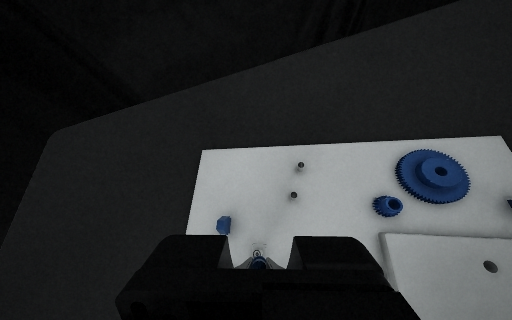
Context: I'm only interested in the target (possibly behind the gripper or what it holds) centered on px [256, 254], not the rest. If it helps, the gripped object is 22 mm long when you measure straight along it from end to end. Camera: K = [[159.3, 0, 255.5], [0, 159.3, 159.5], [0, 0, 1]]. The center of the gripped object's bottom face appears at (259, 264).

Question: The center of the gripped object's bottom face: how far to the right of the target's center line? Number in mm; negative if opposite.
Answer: +7
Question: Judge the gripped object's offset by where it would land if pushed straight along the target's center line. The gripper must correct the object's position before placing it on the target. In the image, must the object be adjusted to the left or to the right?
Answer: To the left
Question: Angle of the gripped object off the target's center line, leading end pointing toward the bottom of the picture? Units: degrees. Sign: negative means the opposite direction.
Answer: -5
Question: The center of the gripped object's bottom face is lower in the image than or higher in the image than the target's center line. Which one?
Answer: Lower
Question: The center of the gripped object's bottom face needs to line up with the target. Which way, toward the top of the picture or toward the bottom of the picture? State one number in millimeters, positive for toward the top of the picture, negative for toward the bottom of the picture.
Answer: +5
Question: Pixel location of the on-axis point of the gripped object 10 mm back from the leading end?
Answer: (259, 267)
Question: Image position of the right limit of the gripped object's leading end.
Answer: (267, 264)
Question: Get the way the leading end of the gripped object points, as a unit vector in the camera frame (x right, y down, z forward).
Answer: [0.03, 0.31, 0.95]
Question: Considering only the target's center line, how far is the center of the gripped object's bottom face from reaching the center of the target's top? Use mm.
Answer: Hard to tell when looking along the axis: about 5 to 26 mm. A look from the side would settle it.
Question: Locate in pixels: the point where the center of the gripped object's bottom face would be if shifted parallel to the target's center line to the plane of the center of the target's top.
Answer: (262, 260)
